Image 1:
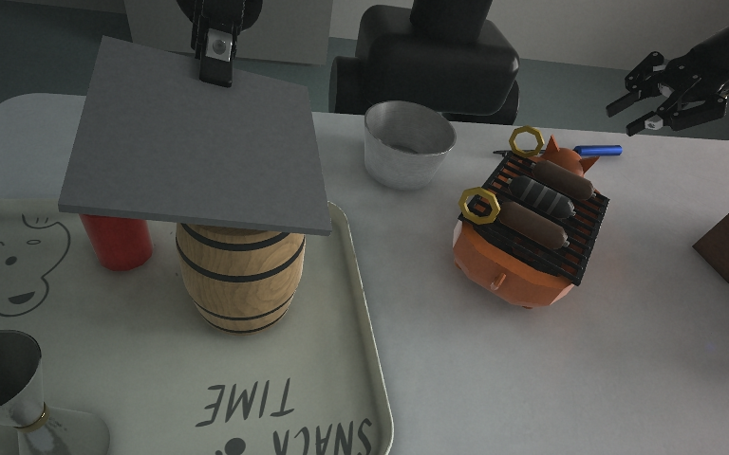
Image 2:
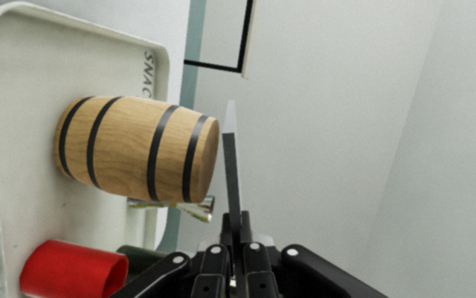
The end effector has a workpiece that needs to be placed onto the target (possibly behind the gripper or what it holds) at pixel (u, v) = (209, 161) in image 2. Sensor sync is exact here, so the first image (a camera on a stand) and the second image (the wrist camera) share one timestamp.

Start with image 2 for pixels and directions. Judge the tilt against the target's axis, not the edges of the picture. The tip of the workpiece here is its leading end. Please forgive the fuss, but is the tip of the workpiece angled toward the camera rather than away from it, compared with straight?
Yes
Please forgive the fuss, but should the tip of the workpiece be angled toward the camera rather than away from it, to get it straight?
No
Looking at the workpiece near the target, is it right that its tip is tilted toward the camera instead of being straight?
Yes
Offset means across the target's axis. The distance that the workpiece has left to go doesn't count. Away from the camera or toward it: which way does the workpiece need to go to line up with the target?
away
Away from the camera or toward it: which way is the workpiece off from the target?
toward
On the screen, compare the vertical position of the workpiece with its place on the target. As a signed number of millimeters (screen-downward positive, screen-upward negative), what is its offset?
+23.9 mm
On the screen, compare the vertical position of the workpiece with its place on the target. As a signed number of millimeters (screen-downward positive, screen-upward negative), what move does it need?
-23.9 mm
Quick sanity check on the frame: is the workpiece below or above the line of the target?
Below
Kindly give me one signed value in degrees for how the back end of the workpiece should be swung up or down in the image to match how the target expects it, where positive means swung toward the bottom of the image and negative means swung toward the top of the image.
+15°
